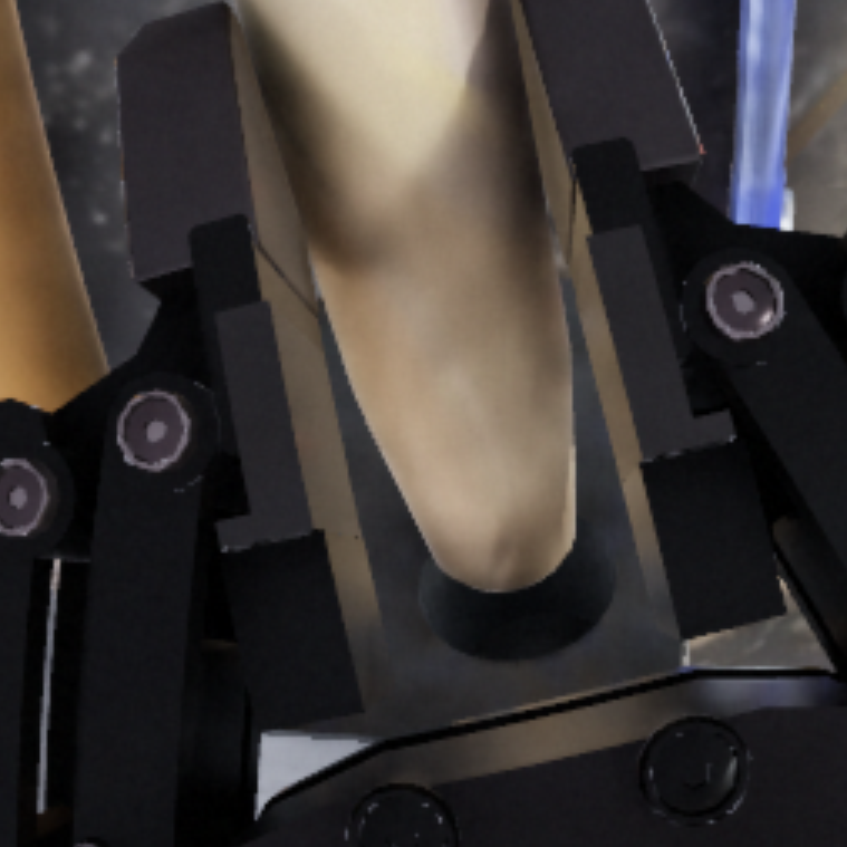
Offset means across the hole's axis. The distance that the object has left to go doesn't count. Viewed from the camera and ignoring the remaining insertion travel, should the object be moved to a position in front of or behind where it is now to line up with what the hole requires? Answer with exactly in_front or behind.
in_front
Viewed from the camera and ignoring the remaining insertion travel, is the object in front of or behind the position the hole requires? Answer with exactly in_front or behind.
behind
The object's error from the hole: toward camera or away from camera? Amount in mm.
Away from camera, 2.2 mm.
